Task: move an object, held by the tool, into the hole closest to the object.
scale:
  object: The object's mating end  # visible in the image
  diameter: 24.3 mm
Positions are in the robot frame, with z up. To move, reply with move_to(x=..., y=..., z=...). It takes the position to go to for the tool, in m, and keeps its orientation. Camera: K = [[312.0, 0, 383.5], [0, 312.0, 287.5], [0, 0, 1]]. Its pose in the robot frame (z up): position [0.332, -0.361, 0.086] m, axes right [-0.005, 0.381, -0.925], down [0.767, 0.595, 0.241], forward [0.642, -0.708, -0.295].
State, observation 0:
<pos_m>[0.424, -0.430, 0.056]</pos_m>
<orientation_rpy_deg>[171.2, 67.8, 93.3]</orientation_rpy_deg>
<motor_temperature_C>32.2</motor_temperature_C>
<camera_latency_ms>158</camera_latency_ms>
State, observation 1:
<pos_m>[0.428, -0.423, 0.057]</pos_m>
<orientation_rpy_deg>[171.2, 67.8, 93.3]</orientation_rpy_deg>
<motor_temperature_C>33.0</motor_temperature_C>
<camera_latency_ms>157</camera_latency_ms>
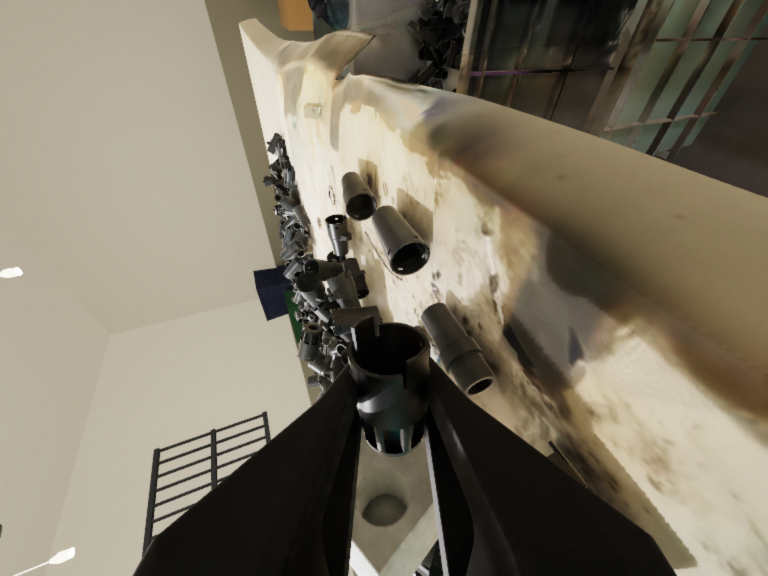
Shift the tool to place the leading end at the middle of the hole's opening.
move_to(x=0.485, y=-0.421, z=0.062)
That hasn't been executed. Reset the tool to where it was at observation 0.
move_to(x=0.424, y=-0.430, z=0.056)
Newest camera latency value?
157 ms
